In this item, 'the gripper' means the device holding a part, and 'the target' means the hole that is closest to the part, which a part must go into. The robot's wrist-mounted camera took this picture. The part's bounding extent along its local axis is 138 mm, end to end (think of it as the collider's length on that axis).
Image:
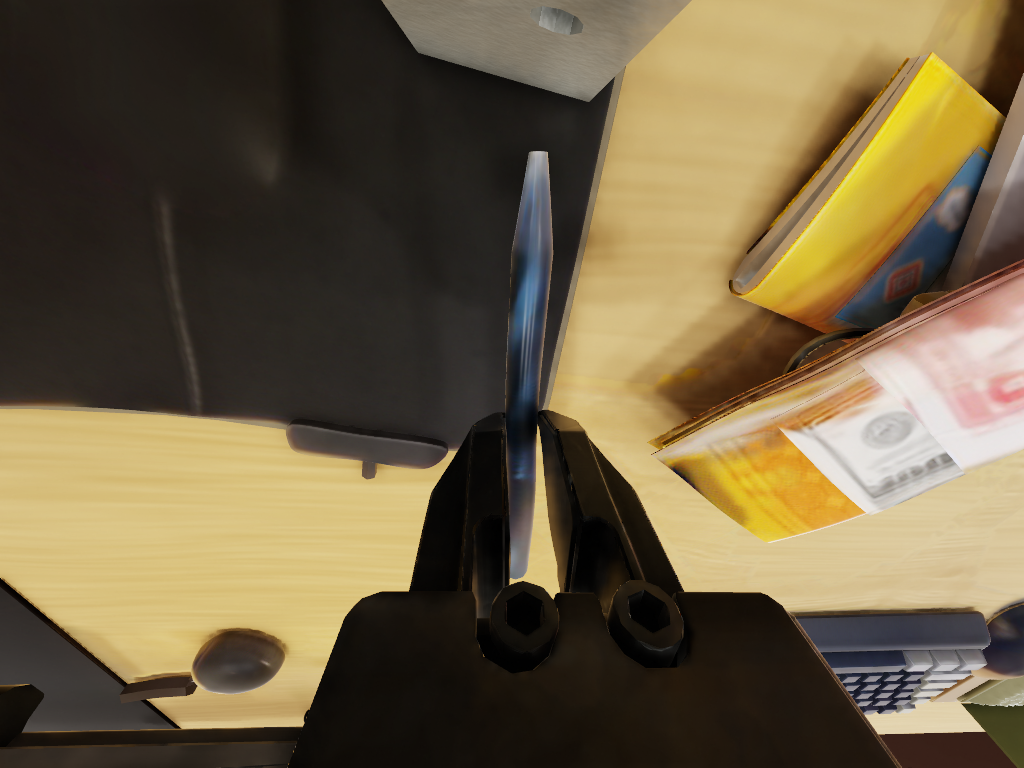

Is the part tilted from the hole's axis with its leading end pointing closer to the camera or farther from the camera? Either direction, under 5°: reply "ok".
ok
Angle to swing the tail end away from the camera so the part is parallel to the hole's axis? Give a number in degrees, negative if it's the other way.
1
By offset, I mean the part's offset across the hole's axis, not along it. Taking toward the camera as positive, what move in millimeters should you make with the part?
-6 mm
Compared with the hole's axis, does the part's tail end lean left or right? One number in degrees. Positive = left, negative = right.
-11
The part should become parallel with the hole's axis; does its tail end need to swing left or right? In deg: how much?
left, 11°
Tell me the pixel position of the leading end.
(538, 152)
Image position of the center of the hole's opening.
(556, 21)
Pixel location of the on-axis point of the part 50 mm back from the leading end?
(528, 368)
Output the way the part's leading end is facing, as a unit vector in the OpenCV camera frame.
[0.02, -0.88, -0.48]
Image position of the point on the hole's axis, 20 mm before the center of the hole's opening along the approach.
(531, 144)
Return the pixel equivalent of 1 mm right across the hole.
5.2
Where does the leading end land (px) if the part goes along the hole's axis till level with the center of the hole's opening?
(568, 10)
